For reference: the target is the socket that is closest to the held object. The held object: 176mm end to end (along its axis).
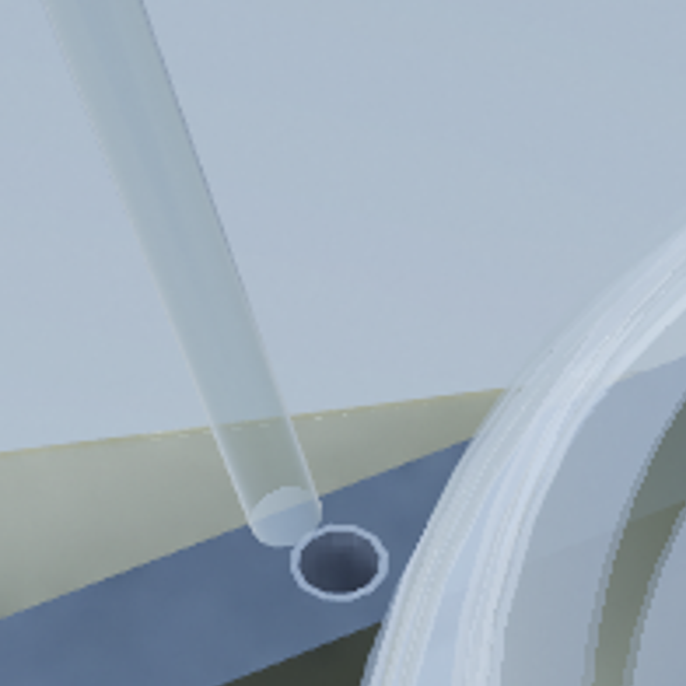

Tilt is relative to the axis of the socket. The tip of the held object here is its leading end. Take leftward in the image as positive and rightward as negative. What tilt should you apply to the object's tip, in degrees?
11°

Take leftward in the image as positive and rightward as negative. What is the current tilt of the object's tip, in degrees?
-11°

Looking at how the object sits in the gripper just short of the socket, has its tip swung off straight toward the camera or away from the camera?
Its tip has swung 5° away from the camera.

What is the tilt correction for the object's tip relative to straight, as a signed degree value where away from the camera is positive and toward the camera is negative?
-5°

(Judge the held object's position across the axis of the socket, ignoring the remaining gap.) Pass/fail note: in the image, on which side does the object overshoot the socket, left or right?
Left

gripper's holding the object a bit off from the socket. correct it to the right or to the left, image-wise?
to the right

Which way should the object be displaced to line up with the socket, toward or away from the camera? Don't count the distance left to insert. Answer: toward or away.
toward
